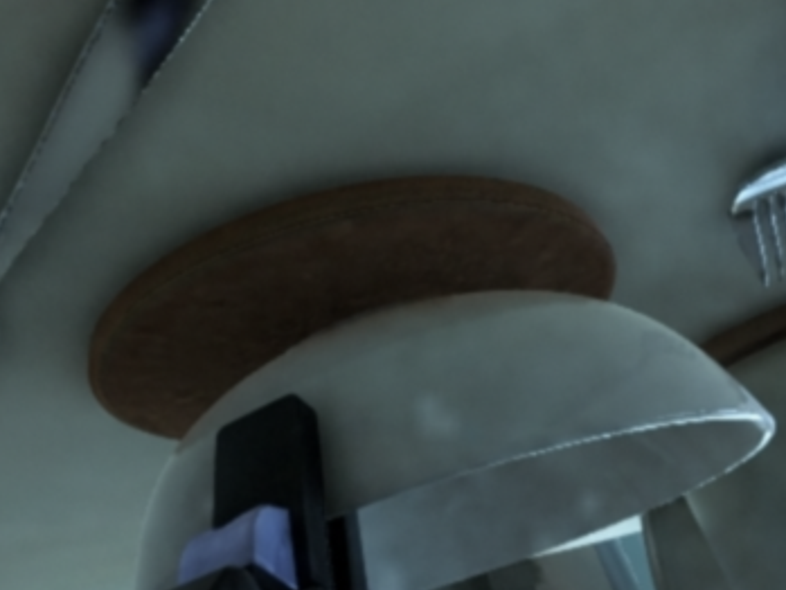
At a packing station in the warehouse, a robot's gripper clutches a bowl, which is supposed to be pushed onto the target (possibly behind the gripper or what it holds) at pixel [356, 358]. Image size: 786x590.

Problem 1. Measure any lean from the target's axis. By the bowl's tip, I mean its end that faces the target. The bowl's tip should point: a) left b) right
b
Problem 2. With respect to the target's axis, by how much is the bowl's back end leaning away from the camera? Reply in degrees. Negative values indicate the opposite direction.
0
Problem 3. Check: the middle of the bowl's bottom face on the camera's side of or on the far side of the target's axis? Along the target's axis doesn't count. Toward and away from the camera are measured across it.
Camera's side
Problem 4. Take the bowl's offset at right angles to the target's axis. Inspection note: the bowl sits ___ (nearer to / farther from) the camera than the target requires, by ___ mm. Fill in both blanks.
Nearer to, 10 mm
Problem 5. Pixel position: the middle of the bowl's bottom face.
[384, 365]
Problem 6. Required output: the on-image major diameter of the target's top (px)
539 px
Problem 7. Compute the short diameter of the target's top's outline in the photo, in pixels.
215 px
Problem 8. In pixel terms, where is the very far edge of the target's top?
[378, 430]
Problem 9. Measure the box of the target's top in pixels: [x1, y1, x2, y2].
[89, 202, 617, 446]
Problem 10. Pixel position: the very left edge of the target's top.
[110, 418]
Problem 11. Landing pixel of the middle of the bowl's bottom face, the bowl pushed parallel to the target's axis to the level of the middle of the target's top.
[378, 341]
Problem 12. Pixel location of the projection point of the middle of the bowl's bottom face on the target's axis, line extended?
[361, 381]
